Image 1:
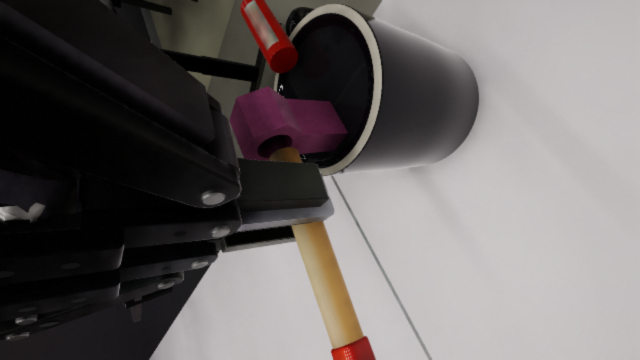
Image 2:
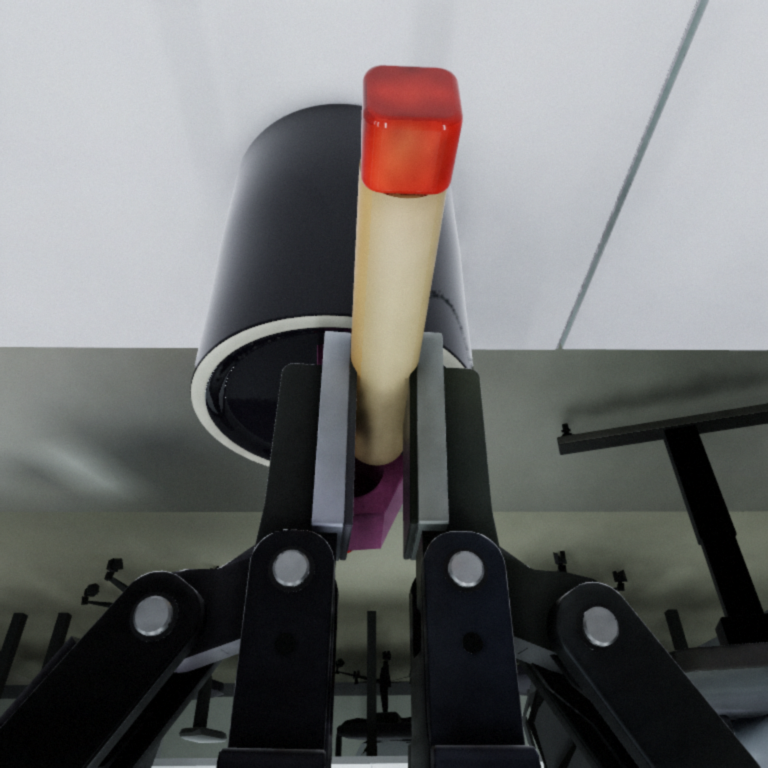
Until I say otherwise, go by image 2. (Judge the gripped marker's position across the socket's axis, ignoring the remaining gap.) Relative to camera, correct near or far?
Near
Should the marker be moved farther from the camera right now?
No
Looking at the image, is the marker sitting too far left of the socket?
No
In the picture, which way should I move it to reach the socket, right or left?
left
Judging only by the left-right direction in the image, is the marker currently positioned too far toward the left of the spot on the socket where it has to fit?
No
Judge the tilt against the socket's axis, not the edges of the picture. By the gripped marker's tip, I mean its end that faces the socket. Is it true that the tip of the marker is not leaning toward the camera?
Yes
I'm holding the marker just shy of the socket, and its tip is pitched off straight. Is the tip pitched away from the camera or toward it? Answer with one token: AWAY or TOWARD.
AWAY
